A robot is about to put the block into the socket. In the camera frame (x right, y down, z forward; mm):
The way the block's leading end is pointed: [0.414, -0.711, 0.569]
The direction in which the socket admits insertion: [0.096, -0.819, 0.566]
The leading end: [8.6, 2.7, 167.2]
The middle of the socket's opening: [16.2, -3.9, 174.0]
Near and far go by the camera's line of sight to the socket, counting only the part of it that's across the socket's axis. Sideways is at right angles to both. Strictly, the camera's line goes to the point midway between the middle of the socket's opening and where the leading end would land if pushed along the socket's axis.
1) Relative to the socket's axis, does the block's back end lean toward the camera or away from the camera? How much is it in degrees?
Toward, 4.3°
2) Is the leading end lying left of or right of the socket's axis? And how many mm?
Left, 6.7 mm
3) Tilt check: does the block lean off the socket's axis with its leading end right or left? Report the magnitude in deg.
Right, 18.9°
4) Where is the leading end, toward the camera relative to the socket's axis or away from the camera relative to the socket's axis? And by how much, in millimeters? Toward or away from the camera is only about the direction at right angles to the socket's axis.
Toward, 2.0 mm
